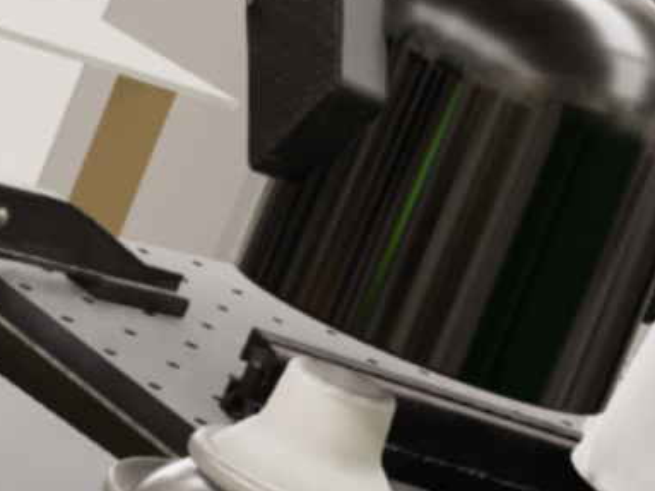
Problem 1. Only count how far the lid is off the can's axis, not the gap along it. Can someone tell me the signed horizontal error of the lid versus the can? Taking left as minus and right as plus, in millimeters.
+6.8 mm
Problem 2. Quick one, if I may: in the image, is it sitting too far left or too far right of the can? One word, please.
right
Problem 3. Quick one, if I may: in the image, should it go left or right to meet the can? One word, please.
left
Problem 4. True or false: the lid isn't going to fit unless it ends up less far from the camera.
False
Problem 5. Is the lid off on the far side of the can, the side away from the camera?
No
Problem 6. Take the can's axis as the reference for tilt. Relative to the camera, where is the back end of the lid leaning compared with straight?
Away from the camera
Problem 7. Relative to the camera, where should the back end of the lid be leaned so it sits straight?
Toward the camera
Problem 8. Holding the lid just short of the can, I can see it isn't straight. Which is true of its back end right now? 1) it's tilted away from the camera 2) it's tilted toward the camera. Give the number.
1
